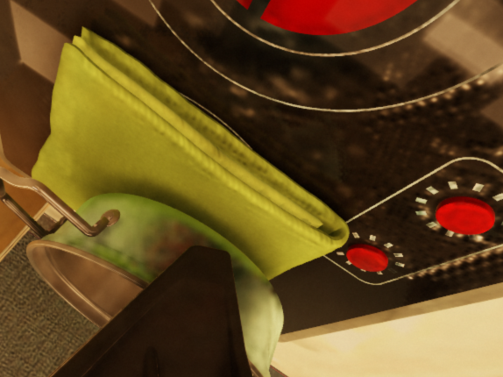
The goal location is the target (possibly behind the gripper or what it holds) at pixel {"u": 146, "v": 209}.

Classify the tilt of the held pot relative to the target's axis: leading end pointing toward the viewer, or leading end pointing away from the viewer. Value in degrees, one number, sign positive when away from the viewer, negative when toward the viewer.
-1
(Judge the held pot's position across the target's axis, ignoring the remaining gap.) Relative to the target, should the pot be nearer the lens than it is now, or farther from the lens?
Nearer
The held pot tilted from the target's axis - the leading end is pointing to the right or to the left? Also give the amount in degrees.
0°
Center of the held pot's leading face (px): [181, 263]
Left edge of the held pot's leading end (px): [93, 205]
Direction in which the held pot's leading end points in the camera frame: [0.48, -0.71, 0.52]
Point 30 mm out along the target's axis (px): [101, 272]
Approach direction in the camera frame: [0.47, -0.71, 0.53]
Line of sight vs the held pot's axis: 69°
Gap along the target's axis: 8.1 mm
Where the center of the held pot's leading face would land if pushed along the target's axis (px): [191, 247]
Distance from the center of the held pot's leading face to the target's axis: 24.1 mm
